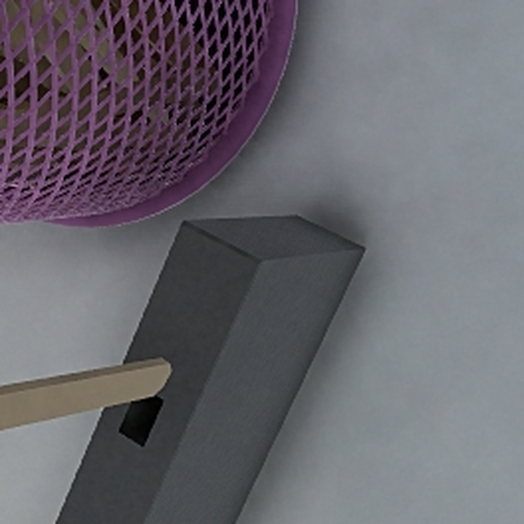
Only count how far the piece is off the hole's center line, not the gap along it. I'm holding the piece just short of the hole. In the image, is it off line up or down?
up
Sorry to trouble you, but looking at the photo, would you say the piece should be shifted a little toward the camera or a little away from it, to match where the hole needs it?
away
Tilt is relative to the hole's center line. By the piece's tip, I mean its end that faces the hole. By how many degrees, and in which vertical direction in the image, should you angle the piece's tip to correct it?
1.9° up
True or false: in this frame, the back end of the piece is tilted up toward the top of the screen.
True
